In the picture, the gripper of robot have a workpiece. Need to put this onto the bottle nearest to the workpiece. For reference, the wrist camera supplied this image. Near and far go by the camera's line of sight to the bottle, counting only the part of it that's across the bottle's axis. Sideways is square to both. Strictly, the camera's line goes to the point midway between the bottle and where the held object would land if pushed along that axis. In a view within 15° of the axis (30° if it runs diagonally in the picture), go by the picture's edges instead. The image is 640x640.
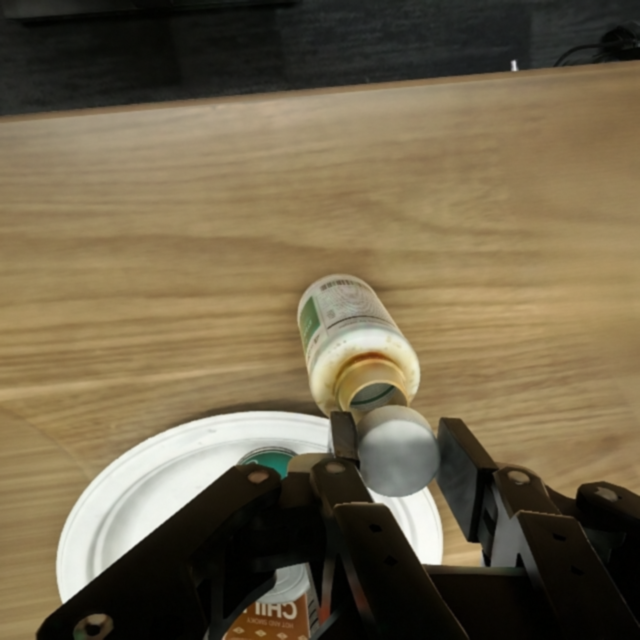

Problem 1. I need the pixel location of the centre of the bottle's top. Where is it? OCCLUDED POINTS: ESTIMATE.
[378, 409]

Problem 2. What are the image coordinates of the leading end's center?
[391, 443]

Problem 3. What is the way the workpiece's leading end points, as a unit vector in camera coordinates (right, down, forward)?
[-0.04, -0.20, 0.98]

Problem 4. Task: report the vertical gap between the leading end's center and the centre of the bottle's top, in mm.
7.5

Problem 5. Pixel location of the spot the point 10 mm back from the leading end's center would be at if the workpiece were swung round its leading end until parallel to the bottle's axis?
[399, 462]

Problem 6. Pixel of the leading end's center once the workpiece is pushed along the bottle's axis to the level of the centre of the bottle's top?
[386, 430]

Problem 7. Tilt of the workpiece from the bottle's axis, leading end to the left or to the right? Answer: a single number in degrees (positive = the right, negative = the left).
0.0

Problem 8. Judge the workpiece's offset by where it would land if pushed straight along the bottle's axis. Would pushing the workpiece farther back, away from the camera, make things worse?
Yes

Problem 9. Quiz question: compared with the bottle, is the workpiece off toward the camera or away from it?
Away from it

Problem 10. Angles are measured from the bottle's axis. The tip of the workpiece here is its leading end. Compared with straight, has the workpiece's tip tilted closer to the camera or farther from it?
Farther from the camera.

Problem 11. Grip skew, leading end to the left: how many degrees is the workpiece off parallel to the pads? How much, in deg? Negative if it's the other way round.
0.9
